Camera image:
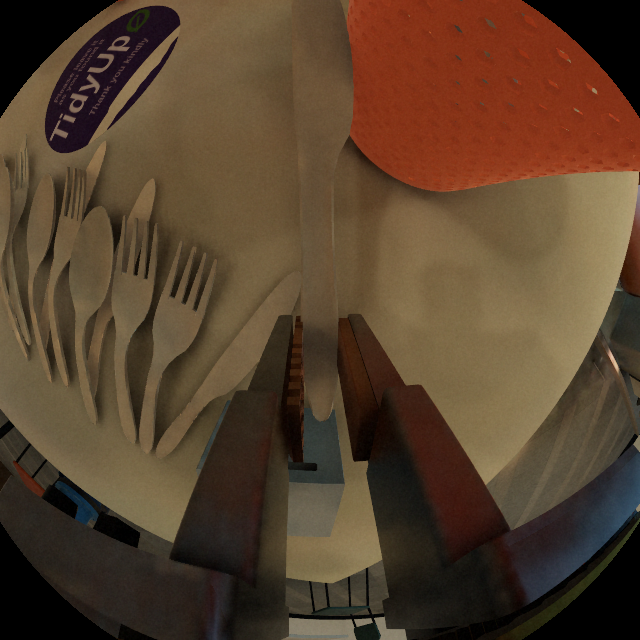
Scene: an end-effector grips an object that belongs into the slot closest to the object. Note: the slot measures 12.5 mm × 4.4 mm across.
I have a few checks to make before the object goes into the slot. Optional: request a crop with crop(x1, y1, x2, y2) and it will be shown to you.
crop(220, 340, 410, 530)
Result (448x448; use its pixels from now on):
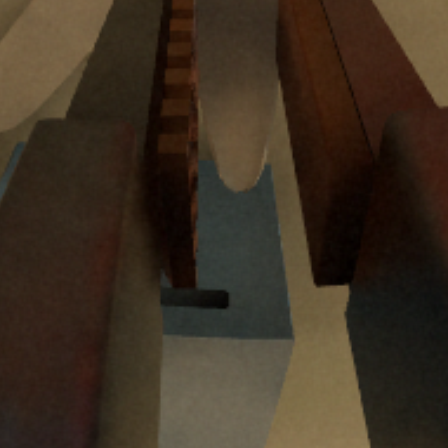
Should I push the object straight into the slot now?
Not yet. Tilt the object's tail end 6° right and 7° to the far side, pivoting on its leading end. Shift the object 6 mm left and 3 mm to the near side. Then slide it straight in.
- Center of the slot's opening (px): (191, 297)
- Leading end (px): (240, 187)
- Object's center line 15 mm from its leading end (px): (238, 109)
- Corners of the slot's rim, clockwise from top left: (155, 285), (229, 290), (229, 309), (153, 304)
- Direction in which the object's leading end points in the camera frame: [0.02, 0.92, 0.40]
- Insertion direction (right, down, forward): [-0.09, 0.95, 0.29]
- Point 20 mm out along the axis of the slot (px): (198, 211)
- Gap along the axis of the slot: 23 mm
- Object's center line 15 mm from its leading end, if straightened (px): (251, 102)
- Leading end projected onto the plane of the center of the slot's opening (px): (227, 288)
